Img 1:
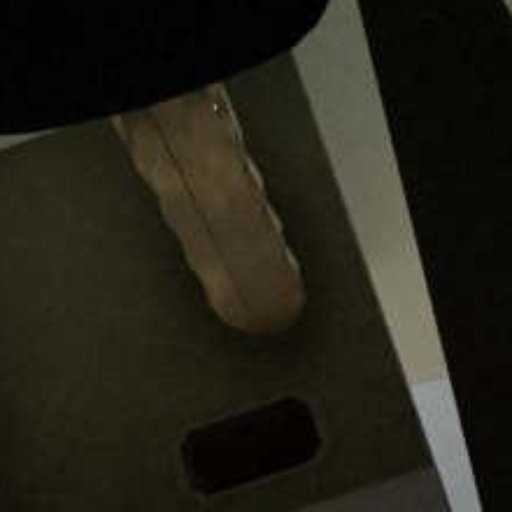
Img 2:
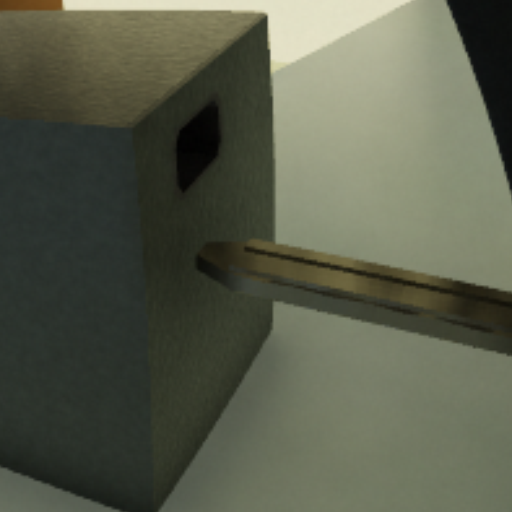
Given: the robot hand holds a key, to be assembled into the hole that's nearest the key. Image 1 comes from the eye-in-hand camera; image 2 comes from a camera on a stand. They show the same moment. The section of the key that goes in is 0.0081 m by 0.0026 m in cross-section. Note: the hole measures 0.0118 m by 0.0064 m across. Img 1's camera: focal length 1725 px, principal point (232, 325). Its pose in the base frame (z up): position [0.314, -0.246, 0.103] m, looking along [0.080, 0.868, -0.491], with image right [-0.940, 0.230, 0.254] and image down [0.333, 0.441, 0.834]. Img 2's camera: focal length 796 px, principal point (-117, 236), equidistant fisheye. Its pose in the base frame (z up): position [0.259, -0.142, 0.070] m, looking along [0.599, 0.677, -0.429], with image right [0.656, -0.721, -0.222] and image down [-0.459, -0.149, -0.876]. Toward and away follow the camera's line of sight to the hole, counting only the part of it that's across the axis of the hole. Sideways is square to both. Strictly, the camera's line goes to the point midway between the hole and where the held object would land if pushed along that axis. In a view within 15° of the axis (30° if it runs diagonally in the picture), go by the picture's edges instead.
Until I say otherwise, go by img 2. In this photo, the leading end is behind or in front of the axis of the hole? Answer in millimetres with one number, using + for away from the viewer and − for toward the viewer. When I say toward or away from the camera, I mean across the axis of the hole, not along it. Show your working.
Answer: Img 2: leading end at (201, 255), hole at (199, 144)
Img 1: leading end at (273, 325), hole at (249, 445)
Let g be the gap along the axis, d the offset away from img 2's camera, and s the offset downward in img 2
s ≈ 10.8 mm
In img 2 it looks 1.3 mm out along the axis: 0.93 g + 0.36 d - 0.03 s = 1.3
In img 1 it looks 7.1 mm across the axis (right is positive): -0.76 d + 0.65 s = 7.1
Solving: g = 1.8 mm, d = -0.1 mm
=> -0.1

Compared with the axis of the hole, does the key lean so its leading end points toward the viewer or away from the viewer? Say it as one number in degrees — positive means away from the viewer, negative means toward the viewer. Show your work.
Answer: If it were straight, the key would be seen about 70° from end-on
It's seen about 71° from end-on
Its rear end leans 71 - 70 = 1° away from the viewer, so its leading end points toward the viewer
=> -1

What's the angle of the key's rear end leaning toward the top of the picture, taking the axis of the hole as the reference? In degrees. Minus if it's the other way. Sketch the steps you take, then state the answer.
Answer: Leading end at (201, 255)
30 mm back along its center line: (501, 320)
If it were straight, that would be at (503, 310)
The difference has a component of 10.8 px toward the bottom of the picture
At about 11.69 px/mm, that's 10.8 / 11.69 = 0.9 mm
Its rear end leans asin(0.9 / 30) = 2° that way, so its leading end points toward the top of the picture
=> -2
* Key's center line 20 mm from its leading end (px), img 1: (216, 203)
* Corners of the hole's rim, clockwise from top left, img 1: (176, 435), (304, 392), (324, 456), (193, 500)
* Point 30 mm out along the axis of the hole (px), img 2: (502, 182)
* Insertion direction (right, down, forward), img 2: [-0.72, -0.15, 0.68]
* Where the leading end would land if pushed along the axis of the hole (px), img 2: (185, 252)
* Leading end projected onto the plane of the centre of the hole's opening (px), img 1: (277, 333)
